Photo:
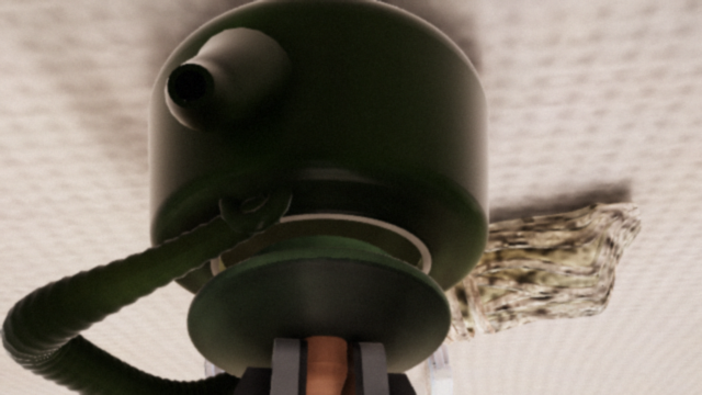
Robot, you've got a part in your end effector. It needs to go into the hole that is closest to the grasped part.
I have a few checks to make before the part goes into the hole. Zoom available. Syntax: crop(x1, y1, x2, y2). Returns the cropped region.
crop(70, 5, 460, 395)
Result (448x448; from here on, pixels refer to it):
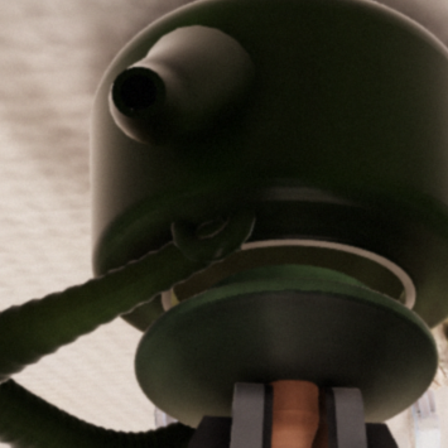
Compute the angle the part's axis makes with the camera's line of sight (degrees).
57
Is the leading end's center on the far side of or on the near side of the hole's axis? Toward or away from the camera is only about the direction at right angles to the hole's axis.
near side
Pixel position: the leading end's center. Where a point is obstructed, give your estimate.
(288, 323)
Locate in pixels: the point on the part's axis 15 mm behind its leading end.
(288, 387)
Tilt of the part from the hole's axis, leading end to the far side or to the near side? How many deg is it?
9° to the far side
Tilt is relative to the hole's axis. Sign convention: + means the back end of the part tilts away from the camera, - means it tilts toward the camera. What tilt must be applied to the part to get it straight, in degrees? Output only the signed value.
+9
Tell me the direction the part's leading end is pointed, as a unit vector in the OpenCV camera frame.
[-0.05, -0.74, 0.67]
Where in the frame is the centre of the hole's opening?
(289, 306)
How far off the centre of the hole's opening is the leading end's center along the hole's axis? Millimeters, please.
5.6 mm
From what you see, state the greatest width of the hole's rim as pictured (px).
234
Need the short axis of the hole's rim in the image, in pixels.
103
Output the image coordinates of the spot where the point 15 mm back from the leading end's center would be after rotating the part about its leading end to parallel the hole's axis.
(288, 391)
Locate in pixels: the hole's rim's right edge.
(405, 304)
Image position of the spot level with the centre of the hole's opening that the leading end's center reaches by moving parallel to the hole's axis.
(287, 300)
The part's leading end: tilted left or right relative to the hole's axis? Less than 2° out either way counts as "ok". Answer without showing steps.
ok
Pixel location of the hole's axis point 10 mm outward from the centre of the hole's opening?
(290, 347)
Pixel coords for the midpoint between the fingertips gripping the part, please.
(291, 443)
